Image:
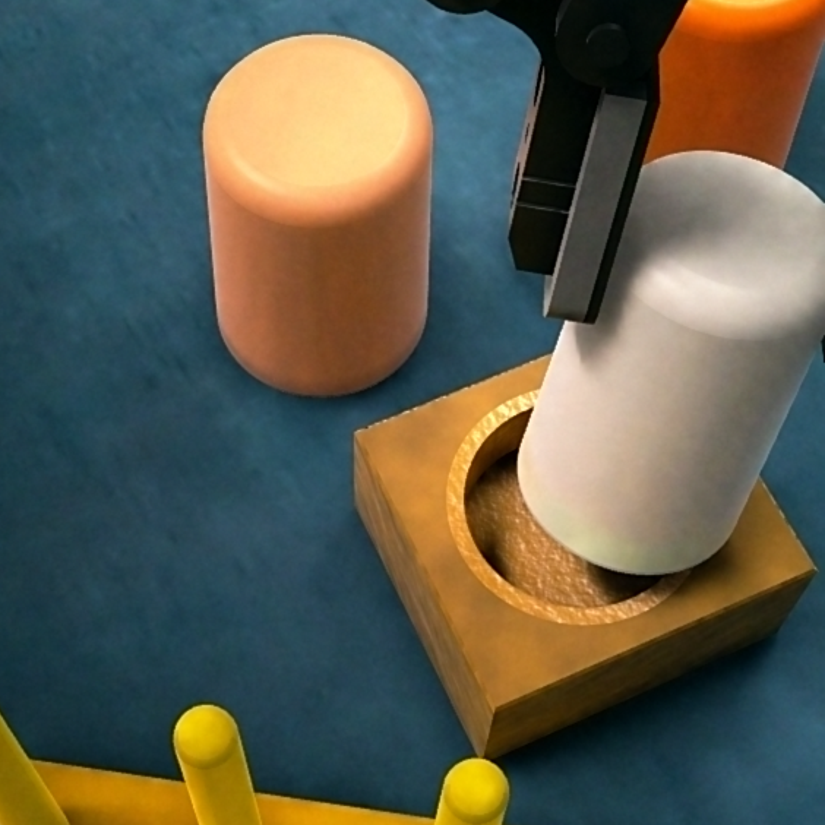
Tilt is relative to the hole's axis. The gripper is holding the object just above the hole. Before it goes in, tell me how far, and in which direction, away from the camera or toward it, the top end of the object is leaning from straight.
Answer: 13.3 degrees, away from the camera
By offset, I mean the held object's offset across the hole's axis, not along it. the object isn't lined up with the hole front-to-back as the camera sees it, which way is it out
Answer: back, away from the camera
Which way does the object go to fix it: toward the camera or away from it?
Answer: Toward the camera, 3.8 mm.
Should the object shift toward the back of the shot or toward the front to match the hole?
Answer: Toward the front
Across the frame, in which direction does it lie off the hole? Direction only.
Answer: right
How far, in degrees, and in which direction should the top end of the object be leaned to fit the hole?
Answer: 2.4° to the left
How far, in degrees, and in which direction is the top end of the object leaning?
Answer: 2.4° to the right
